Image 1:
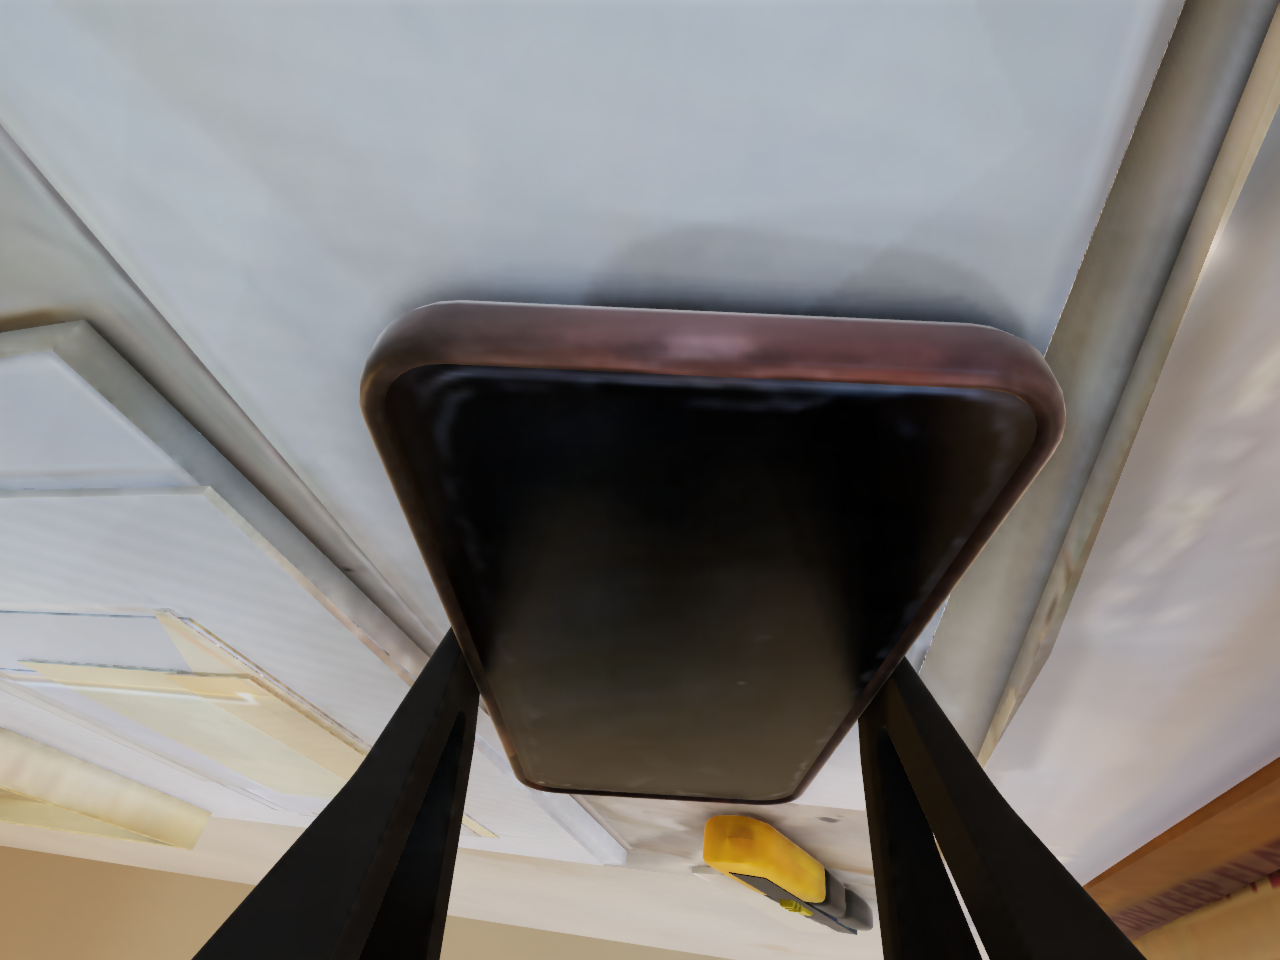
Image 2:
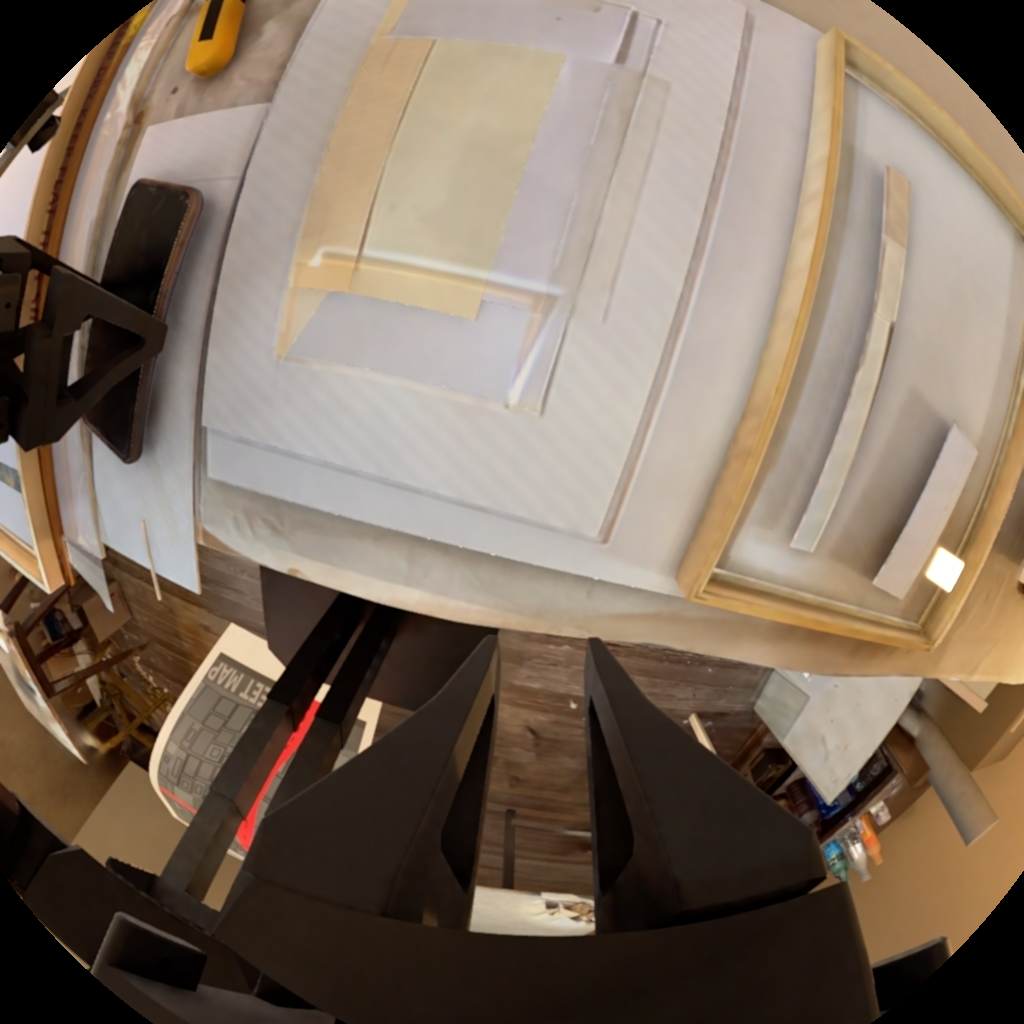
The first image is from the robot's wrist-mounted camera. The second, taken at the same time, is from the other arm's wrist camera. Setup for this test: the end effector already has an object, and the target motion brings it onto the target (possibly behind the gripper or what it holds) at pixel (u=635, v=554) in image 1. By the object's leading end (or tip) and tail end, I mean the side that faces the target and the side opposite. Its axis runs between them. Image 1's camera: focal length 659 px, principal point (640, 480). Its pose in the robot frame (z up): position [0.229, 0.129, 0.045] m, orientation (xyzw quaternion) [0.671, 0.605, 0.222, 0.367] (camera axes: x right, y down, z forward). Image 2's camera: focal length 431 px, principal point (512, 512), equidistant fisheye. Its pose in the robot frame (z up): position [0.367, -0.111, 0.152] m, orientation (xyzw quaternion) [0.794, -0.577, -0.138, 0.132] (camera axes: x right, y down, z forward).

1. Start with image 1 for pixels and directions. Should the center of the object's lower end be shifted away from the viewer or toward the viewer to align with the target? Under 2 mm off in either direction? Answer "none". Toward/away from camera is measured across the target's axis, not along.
Toward
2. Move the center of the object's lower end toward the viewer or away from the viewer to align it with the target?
Toward
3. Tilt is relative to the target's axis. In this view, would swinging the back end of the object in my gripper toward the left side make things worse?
No
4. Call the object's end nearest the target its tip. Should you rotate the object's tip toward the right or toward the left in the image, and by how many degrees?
Toward the right, 5°
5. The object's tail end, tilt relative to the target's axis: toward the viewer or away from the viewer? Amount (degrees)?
1 deg toward
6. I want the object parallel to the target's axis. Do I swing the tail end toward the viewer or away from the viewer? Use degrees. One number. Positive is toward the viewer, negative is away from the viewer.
-1
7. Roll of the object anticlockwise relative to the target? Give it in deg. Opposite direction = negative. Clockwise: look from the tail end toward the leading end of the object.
-11
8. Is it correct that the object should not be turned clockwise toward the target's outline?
Yes
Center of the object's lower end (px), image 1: (673, 640)
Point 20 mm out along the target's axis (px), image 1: (615, 664)
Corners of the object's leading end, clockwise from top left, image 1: (360, 288), (1074, 320), (790, 772), (526, 756)
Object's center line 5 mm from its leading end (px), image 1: (672, 665)
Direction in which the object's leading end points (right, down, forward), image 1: [0.05, -0.76, 0.64]
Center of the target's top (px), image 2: (138, 356)
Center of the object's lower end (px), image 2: (131, 318)
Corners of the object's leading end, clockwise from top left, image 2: (145, 179), (212, 192), (143, 466), (89, 416)
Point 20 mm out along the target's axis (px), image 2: (111, 361)
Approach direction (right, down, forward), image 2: [0.07, -0.37, 0.93]
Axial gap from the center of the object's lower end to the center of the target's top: 4.9 mm
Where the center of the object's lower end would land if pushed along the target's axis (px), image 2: (138, 318)
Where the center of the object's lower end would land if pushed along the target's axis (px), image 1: (675, 617)
